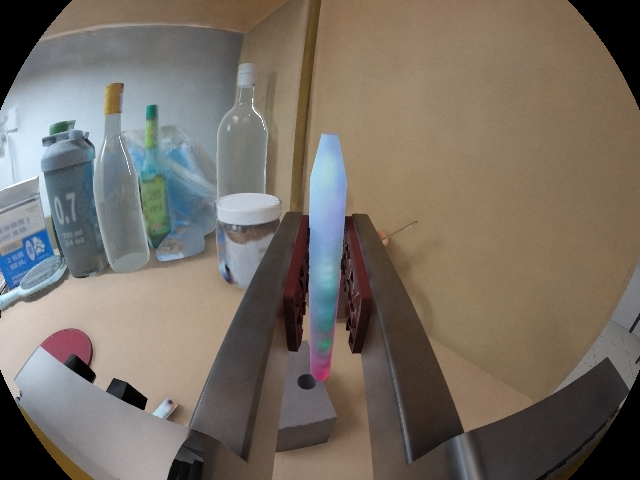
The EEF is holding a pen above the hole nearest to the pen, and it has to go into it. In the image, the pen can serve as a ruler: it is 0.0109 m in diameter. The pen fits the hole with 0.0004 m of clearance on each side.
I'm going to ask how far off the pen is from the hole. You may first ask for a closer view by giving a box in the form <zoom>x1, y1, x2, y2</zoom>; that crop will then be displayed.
<zoom>270, 330, 370, 430</zoom>
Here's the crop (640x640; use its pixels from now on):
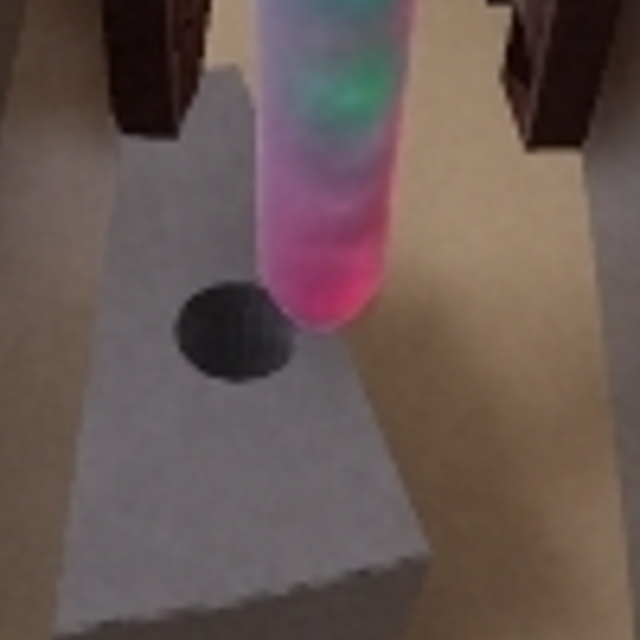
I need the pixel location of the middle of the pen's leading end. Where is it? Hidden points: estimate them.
(320, 291)
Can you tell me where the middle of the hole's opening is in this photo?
(237, 331)
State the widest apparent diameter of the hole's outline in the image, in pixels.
124
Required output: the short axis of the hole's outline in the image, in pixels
99
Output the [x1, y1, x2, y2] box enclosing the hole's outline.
[175, 282, 298, 381]
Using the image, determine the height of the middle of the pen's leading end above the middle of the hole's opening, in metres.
0.0084
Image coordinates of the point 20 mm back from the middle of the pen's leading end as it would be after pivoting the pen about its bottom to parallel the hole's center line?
(343, 162)
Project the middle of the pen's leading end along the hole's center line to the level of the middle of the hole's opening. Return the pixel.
(312, 337)
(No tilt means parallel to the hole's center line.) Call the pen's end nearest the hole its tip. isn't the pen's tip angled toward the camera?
no
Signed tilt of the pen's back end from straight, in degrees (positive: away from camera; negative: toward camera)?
-9°
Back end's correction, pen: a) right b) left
a
